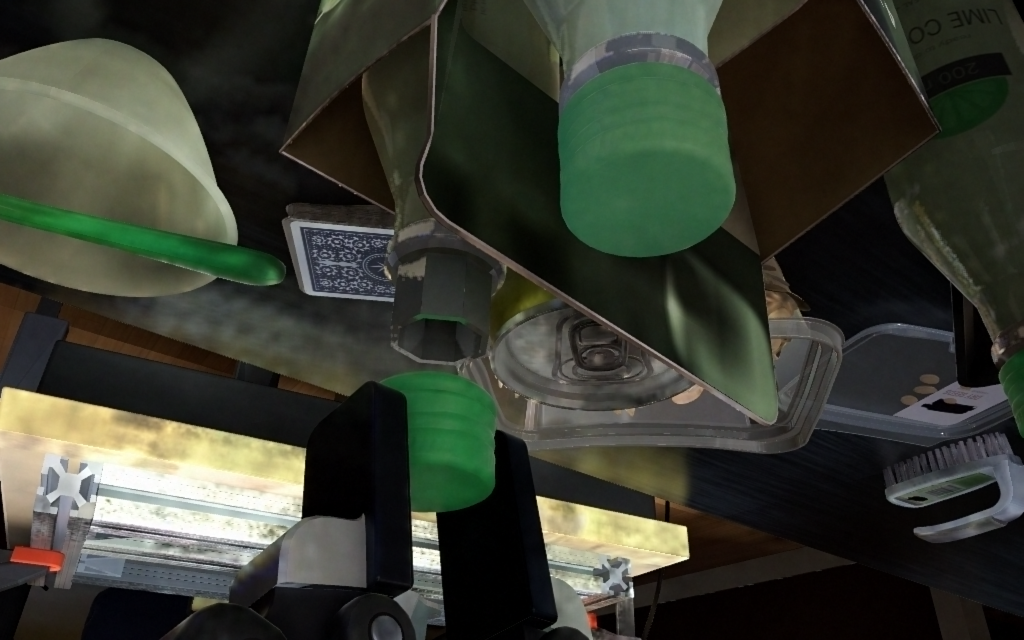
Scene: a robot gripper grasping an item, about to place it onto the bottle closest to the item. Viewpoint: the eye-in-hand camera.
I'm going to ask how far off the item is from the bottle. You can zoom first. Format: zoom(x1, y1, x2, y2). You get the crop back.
zoom(280, 220, 590, 530)
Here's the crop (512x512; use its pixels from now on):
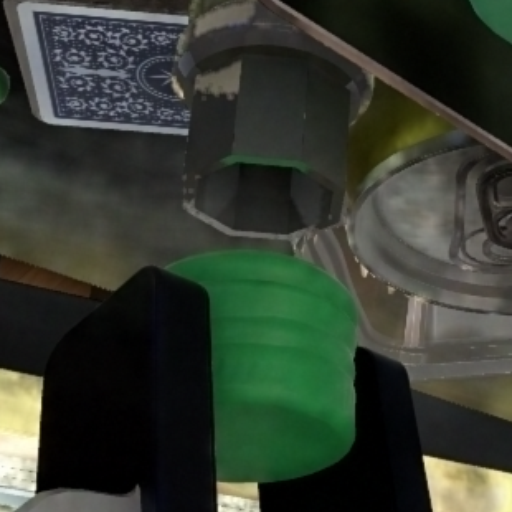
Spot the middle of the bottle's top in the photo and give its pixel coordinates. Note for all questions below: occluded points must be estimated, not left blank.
x=262, y=200
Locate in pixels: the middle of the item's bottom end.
x=247, y=298
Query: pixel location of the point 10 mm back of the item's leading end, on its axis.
x=242, y=377
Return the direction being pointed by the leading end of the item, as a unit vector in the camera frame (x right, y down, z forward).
[-0.01, -0.83, 0.56]
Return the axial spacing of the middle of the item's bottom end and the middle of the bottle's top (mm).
12.1
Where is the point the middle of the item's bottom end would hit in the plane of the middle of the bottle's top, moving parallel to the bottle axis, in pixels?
x=255, y=209
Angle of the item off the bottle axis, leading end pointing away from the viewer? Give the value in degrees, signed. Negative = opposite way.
3
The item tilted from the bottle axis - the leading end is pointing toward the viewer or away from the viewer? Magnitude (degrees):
3° away
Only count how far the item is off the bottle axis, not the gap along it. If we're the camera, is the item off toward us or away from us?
away from us
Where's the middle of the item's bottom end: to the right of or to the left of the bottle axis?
Left
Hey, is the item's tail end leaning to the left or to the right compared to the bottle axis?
Right
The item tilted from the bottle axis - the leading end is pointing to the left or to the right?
Left
